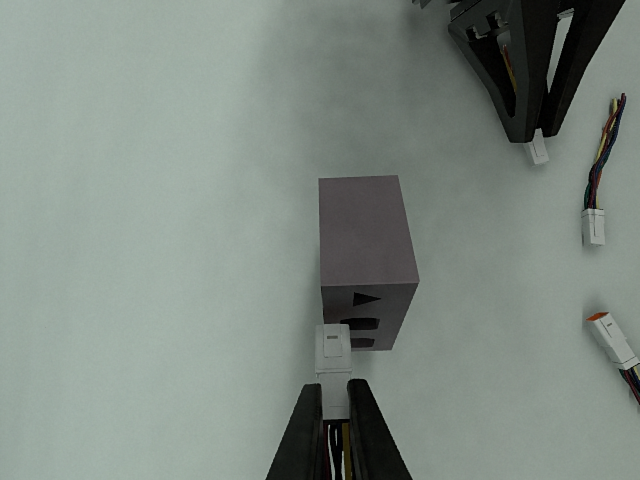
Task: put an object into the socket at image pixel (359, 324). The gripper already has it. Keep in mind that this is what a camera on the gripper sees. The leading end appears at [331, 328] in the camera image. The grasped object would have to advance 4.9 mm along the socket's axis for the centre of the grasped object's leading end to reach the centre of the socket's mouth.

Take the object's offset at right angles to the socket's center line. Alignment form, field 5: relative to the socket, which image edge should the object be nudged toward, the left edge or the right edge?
Right edge
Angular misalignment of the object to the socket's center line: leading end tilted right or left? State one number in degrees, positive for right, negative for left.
0
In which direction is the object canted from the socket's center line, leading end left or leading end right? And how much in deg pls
0°
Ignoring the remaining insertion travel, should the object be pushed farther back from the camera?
Yes.
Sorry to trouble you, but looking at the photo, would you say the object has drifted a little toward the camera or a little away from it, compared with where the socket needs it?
toward
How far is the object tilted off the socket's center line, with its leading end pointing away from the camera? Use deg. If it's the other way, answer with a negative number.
-1
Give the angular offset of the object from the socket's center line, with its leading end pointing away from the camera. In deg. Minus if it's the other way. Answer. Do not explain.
-1
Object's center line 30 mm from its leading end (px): [337, 437]
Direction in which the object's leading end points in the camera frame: [-0.03, -0.83, 0.56]
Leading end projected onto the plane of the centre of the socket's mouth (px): [331, 313]
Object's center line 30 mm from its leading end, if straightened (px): [336, 436]
